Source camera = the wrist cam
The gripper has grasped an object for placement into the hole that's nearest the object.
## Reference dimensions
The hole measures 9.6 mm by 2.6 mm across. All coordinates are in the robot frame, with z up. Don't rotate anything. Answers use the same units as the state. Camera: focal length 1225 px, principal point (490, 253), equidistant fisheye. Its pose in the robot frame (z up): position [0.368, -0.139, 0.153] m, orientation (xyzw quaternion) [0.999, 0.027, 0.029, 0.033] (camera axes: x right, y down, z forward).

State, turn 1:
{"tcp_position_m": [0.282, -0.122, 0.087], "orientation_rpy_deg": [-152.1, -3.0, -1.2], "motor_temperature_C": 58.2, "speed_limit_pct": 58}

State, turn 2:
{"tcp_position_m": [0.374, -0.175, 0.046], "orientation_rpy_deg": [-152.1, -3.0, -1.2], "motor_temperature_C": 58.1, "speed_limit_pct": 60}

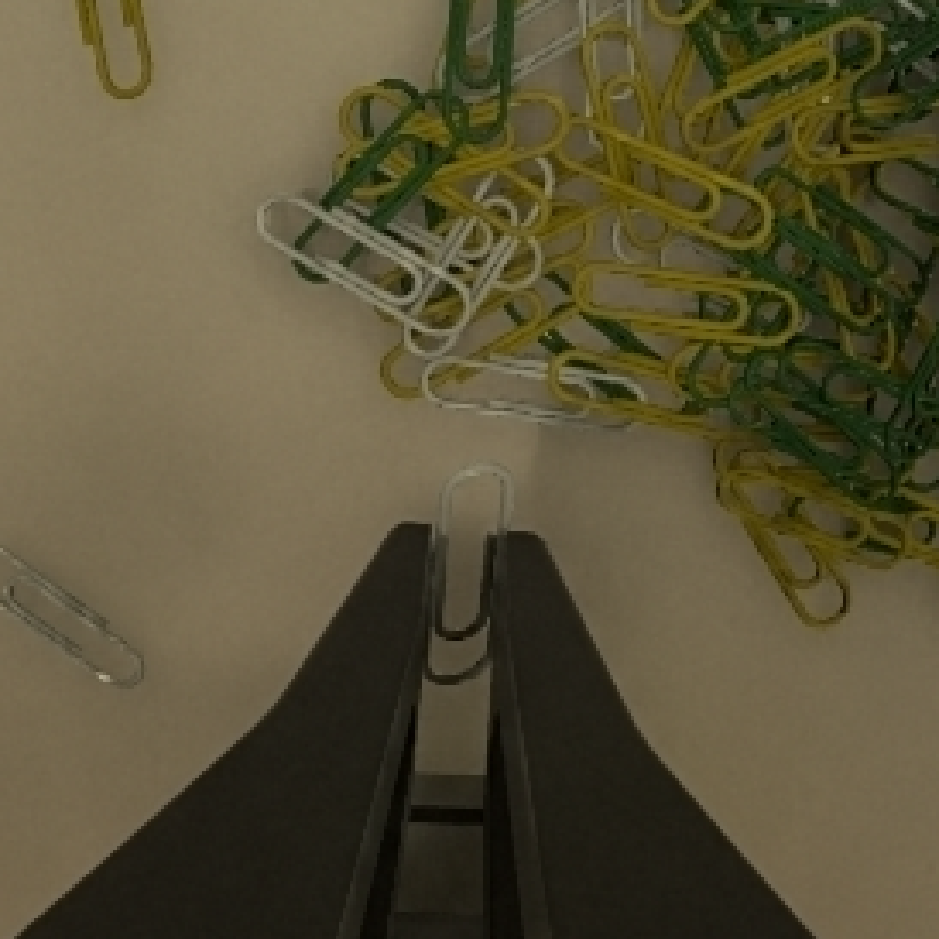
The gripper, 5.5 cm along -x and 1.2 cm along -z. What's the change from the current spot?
[-0.055, 0.000, -0.012]
